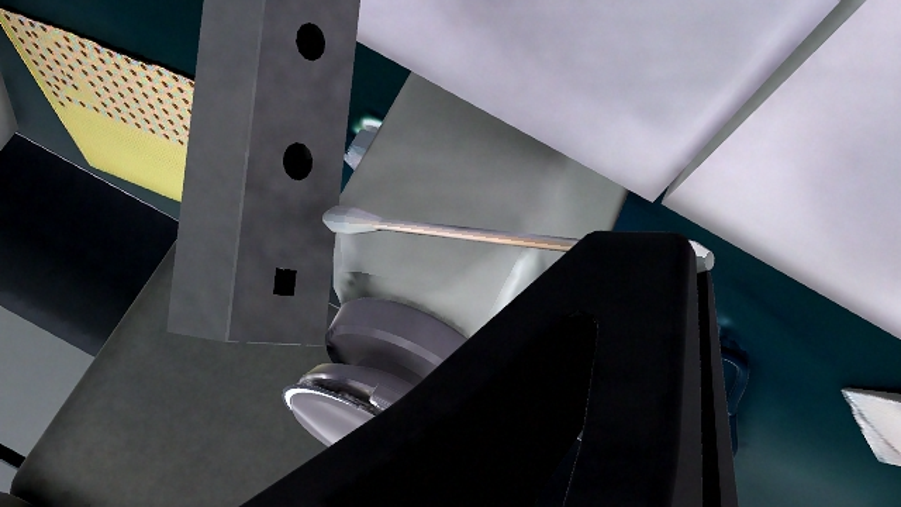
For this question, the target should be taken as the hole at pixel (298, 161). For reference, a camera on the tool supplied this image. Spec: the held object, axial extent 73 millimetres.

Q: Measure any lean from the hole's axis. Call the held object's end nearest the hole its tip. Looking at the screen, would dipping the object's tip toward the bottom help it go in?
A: Yes
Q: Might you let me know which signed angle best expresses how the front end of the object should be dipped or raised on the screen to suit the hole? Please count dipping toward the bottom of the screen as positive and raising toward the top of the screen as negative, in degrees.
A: +3°
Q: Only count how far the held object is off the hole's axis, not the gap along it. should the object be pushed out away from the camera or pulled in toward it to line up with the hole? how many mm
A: pulled in toward the camera, 5.0 mm
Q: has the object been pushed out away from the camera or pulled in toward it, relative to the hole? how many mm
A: pushed out away from the camera, 5.0 mm
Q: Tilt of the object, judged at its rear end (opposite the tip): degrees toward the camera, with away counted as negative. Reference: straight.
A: 2°
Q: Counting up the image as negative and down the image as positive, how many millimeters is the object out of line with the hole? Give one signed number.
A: +9.4 mm
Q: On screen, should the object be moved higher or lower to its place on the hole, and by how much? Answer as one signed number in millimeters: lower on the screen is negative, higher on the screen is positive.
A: +9.4 mm
